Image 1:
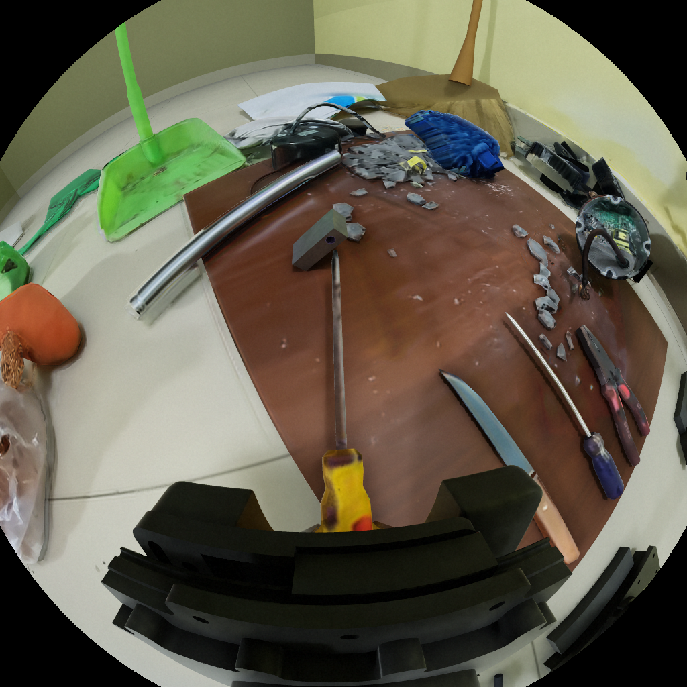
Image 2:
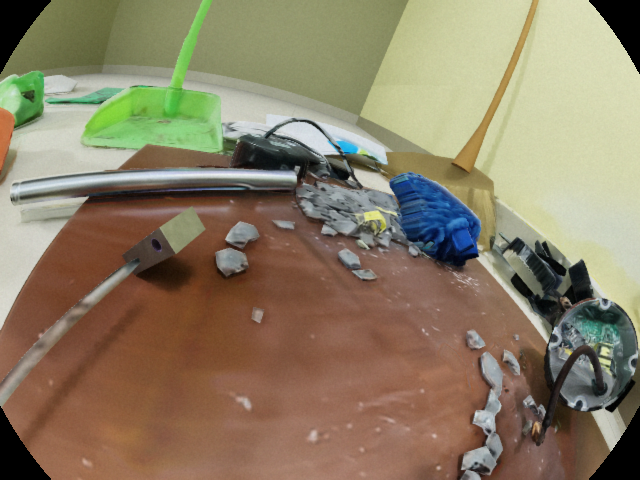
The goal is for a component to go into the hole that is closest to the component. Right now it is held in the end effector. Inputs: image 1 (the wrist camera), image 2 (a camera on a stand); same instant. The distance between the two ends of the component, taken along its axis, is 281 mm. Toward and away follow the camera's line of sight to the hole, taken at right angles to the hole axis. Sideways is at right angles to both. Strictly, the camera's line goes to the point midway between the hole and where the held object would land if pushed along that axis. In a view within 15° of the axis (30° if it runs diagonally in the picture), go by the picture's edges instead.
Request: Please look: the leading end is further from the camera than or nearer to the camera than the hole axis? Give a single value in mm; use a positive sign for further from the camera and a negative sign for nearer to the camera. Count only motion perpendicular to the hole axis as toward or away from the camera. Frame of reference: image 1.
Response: -2.9
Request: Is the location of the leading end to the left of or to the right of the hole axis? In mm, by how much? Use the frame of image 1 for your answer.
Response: right, 3.2 mm
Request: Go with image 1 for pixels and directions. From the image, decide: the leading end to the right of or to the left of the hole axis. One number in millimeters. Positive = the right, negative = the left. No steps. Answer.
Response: 3.2
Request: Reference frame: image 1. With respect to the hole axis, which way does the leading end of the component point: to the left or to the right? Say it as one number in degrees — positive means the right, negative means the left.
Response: 1
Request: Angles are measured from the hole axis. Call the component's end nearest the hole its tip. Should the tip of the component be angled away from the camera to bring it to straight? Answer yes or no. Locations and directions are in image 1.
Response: yes
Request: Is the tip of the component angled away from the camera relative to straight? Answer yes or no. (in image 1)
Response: no
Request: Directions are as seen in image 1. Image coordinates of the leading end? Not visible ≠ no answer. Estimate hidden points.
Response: (335, 251)
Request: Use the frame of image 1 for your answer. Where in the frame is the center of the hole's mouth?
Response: (330, 240)
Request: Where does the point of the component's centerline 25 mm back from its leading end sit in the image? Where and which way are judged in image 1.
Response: (336, 274)
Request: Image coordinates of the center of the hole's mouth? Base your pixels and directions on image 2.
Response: (156, 245)
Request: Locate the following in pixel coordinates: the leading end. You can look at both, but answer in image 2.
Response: (138, 260)
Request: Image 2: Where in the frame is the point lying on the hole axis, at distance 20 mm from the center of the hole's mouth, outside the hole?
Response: (132, 264)
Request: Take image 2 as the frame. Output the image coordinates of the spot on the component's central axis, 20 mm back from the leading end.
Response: (111, 284)
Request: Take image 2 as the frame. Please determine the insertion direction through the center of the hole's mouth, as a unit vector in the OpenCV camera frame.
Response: [0.19, -0.47, 0.86]
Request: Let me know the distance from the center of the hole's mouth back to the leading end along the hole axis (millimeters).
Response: 17.5 mm
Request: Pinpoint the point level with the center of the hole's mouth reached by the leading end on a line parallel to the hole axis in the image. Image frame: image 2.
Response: (160, 243)
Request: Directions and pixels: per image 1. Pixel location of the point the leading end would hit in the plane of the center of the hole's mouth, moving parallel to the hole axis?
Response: (334, 237)
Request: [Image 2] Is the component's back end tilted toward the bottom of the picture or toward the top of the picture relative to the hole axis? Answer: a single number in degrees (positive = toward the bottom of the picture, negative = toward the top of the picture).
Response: 1
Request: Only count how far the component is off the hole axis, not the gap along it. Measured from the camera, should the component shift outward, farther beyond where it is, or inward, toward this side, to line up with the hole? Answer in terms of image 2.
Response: Outward
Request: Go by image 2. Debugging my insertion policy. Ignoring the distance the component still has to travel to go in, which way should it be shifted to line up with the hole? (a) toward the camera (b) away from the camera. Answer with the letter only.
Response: b
